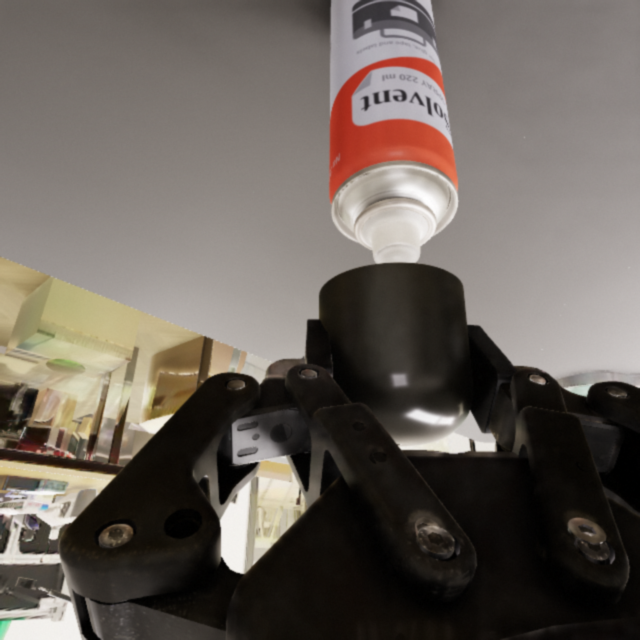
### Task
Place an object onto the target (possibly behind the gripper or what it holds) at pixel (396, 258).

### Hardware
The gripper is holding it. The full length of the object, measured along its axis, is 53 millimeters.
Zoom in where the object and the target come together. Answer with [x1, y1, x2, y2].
[240, 200, 530, 490]
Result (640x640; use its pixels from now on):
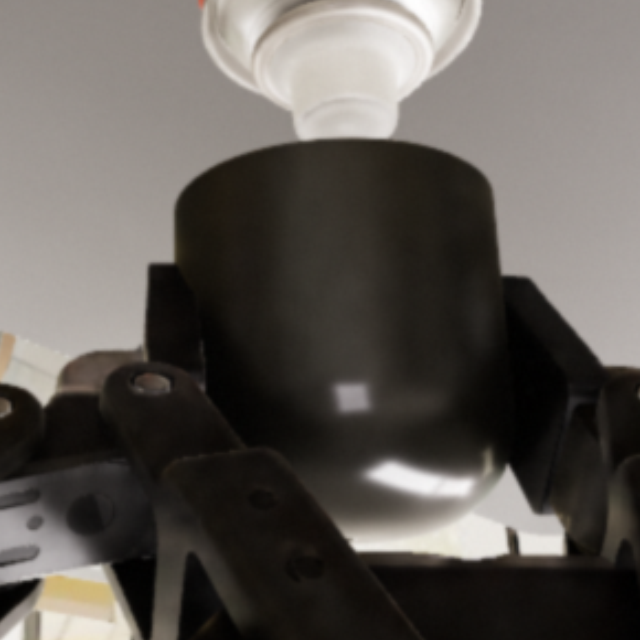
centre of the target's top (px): (346, 128)
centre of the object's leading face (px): (330, 211)
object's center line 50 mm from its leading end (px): (344, 518)
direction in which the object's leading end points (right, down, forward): [0.01, -0.93, 0.37]
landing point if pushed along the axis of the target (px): (325, 129)
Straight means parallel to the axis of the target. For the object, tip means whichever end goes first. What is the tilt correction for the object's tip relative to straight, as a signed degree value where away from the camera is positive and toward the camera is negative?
+5°
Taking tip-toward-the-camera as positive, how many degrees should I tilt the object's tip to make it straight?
-5 degrees
